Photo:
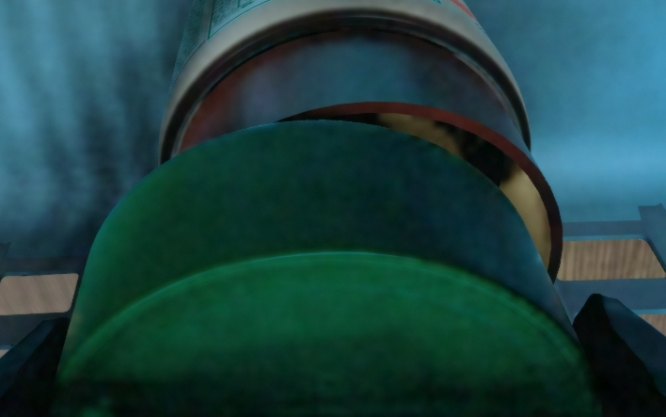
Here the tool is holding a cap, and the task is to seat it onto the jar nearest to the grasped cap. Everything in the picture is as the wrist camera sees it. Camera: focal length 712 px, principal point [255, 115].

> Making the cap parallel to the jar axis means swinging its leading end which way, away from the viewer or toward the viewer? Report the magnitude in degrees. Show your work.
Leading end at [309, 311]
10 mm back along its center line: [313, 366]
If it were straight, that would be at [313, 367]
The difference has a component of 0.7 px toward the viewer
At about 4.91 px/mm, that's 0.7 / 4.91 = 0.1 mm
Its back end leans asin(0.1 / 10) = 1° that way, so its leading end points away from the viewer
Answer: 1 degree toward
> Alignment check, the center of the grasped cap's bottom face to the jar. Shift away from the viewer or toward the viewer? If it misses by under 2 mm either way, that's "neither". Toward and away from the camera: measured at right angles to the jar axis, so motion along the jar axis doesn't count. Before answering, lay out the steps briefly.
Leading end at [309, 311], jar at [360, 272]
Gap along the axis ≈ 3.2 mm
Pushed straight on, it lands at [307, 295]
Its miss has a component of 17.6 px away from the viewer
Scale that way ≈ 4.83 px/mm
Offset = 17.6 / 4.83 = 3.6 mm
Answer: Toward
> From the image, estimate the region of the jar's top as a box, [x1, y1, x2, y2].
[162, 102, 564, 399]
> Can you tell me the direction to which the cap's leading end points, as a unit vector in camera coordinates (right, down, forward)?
[0.00, -0.51, 0.86]
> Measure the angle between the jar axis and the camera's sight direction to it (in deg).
44
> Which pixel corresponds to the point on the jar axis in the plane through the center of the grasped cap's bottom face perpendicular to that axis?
[363, 288]
